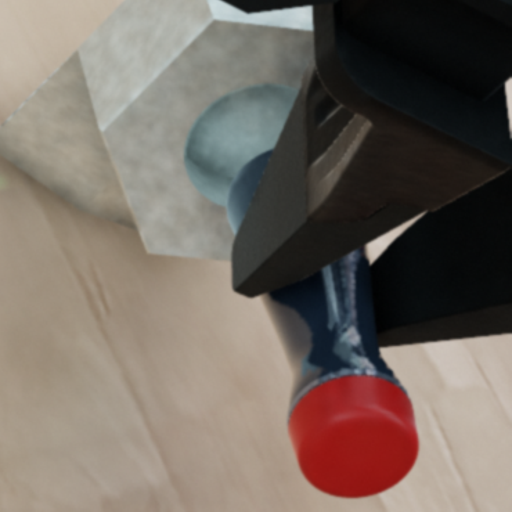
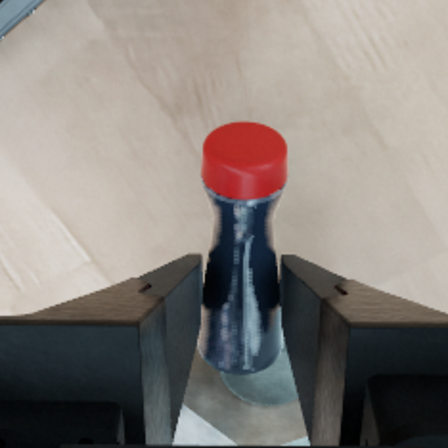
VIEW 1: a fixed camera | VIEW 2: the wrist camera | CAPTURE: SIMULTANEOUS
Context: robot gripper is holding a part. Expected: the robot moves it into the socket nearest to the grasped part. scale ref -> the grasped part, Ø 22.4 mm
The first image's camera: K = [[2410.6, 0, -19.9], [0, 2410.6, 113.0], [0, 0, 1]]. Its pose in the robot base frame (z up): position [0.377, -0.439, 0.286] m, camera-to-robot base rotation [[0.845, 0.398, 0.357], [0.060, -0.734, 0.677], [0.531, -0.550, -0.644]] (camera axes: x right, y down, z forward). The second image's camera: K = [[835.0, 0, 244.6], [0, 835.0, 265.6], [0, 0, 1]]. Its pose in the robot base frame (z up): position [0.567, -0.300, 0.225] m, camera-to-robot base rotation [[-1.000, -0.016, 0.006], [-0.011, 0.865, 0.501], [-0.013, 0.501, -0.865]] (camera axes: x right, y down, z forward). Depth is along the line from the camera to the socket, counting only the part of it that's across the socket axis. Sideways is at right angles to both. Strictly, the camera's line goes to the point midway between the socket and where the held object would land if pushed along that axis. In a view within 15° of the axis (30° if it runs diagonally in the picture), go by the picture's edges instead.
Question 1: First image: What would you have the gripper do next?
Tilt the part's tail end 4° right, pivoting on its leading end. Move the part 2.4 mm left and 7.4 mm to the near side. Then guide it straight in.
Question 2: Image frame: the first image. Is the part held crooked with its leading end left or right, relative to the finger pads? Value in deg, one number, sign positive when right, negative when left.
1
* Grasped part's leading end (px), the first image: (291, 195)
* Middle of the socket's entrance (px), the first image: (258, 148)
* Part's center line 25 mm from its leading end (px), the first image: (316, 291)
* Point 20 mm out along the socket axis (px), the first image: (283, 215)
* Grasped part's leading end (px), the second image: (240, 343)
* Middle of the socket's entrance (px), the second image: (267, 364)
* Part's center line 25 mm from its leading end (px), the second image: (241, 273)
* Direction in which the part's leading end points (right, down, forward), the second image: [-0.02, 0.72, 0.69]
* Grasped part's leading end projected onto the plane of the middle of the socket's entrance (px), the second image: (240, 356)
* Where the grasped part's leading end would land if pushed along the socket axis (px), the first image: (284, 176)
